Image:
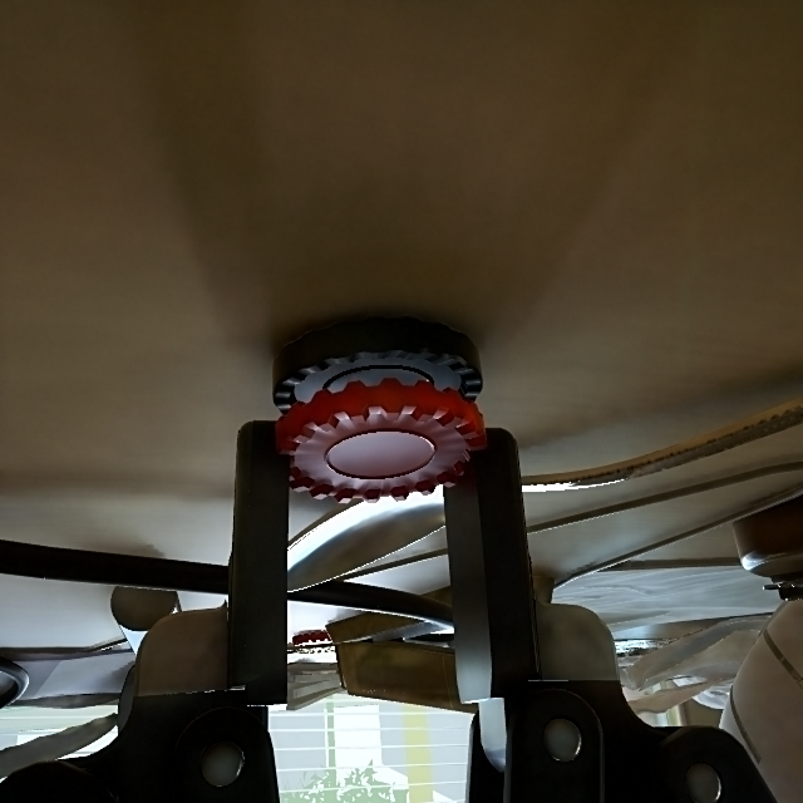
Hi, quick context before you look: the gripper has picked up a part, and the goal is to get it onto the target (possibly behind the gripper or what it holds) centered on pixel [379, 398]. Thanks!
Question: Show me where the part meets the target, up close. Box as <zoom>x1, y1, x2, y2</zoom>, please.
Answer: <zoom>110, 220, 550, 660</zoom>
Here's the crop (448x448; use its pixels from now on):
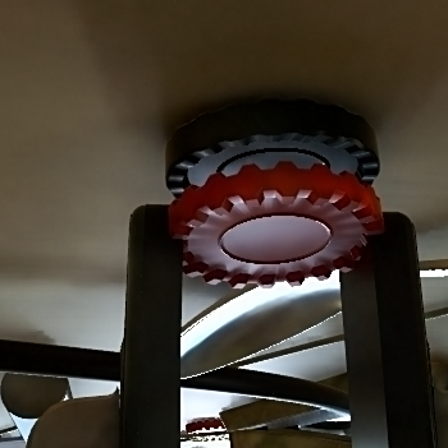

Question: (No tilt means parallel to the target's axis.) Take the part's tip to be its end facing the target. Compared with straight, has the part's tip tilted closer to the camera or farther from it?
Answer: Farther from the camera.

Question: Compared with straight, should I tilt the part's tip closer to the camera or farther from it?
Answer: Closer to the camera.

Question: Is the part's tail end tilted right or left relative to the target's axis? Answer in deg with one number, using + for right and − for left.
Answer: 1
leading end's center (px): [273, 215]
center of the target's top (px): [274, 182]
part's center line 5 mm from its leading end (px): [276, 246]
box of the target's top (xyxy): [165, 133, 380, 220]
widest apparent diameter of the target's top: 215 px
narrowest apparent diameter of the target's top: 85 px
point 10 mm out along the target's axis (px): [278, 245]
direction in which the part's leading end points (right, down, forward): [-0.09, -0.87, 0.49]
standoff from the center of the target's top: 5 mm
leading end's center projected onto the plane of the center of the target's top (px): [271, 186]
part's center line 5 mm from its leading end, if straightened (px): [275, 247]
